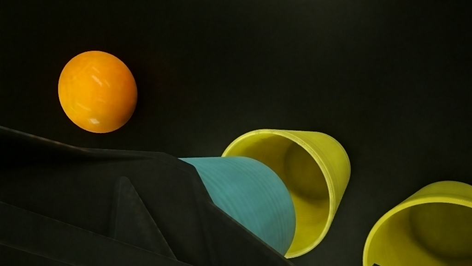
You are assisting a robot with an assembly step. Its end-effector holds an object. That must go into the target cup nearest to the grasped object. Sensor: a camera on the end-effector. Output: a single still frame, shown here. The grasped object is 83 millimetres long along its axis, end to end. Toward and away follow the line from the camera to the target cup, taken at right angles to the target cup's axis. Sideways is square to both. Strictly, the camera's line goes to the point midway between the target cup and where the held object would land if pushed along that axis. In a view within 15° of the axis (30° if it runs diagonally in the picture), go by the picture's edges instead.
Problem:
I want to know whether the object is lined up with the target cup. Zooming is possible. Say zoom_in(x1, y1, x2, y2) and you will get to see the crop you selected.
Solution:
zoom_in(190, 26, 430, 266)
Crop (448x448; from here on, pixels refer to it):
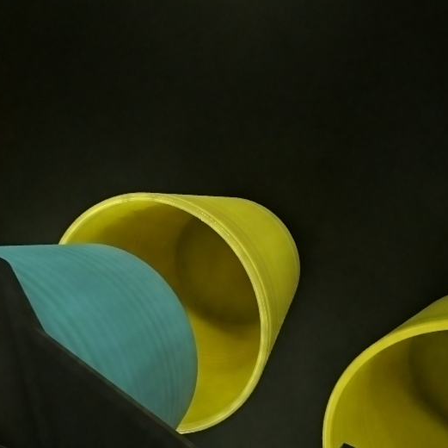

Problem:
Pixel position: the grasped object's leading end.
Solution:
(102, 346)

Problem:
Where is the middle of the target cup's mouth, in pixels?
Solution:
(147, 315)

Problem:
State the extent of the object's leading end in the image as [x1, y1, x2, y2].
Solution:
[19, 242, 199, 447]

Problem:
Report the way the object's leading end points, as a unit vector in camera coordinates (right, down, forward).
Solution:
[0.52, -0.11, 0.85]

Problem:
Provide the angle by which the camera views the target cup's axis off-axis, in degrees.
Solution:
31

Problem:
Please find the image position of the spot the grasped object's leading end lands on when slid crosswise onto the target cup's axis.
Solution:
(81, 355)

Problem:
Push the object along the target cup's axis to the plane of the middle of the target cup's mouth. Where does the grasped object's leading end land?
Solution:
(166, 306)

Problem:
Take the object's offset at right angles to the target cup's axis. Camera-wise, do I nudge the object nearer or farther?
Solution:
farther

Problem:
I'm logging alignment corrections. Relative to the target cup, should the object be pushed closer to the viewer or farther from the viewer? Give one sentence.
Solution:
It should be pushed farther from the viewer.
